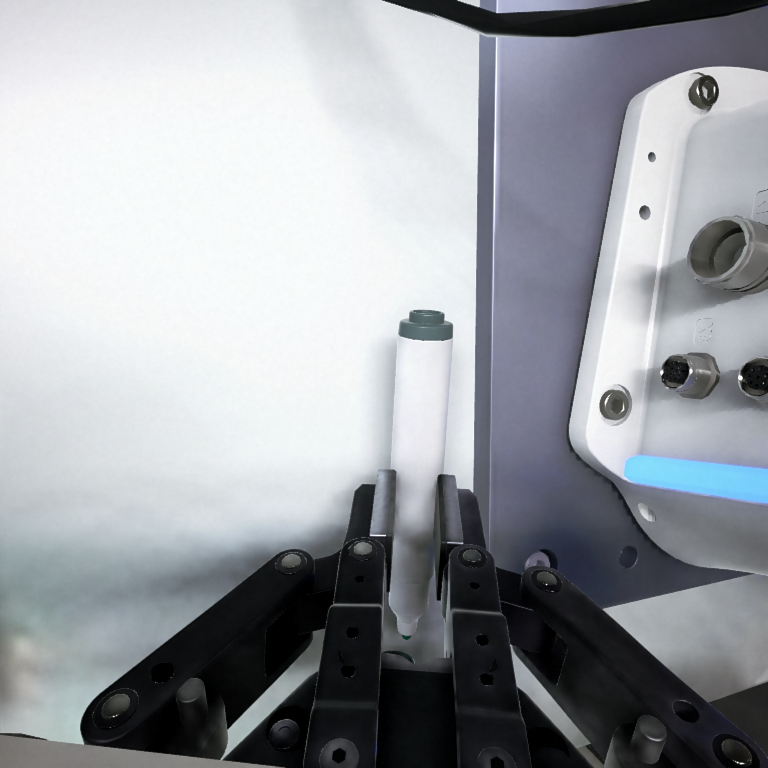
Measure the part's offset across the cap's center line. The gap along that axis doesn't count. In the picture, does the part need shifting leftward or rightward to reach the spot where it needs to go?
It needs shifting leftward.

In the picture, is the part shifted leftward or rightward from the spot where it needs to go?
It's shifted rightward.

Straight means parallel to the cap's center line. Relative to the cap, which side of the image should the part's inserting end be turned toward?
Right

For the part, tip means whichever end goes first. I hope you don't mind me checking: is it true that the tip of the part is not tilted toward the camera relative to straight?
Yes
